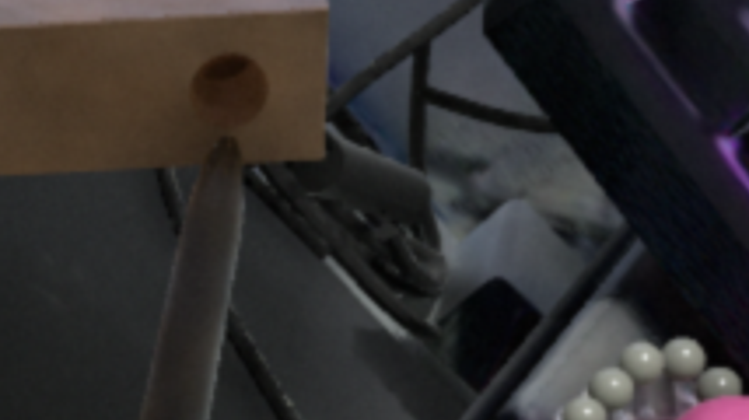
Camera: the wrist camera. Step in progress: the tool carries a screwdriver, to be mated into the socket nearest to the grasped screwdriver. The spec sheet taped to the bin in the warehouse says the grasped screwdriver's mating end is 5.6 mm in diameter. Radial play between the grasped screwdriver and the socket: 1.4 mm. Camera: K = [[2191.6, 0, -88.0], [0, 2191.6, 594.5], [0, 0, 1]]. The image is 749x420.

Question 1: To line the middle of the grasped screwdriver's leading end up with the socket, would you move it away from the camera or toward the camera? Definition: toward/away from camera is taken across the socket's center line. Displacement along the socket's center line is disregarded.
Toward
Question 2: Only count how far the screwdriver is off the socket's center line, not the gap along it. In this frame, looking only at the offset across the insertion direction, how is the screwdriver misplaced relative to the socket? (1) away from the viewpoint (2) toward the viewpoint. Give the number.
1
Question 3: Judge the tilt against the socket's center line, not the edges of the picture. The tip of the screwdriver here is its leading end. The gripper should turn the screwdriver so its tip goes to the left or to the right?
So the tip goes to the left.
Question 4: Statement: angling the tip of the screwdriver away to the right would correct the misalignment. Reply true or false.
false
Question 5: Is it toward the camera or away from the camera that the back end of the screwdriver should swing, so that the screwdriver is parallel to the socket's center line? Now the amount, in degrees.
Toward, 3.5°
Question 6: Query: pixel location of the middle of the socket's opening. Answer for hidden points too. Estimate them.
[228, 91]
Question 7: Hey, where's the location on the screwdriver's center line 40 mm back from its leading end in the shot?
[187, 346]
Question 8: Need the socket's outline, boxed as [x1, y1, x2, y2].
[189, 53, 268, 128]
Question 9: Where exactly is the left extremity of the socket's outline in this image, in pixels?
[190, 100]
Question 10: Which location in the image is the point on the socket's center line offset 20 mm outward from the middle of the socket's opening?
[243, 167]
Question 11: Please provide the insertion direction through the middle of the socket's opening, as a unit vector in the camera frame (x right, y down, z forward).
[0.05, -0.57, 0.82]
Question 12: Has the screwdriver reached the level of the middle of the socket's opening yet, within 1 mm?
Yes
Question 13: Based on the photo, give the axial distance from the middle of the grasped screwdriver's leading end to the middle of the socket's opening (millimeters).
0.6 mm
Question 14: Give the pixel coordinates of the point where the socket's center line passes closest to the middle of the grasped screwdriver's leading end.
[229, 93]
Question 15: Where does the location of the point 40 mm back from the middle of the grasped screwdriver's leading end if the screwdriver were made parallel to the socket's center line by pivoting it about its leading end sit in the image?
[259, 312]
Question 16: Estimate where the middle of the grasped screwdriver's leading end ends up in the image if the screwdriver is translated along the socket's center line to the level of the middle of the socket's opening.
[228, 138]
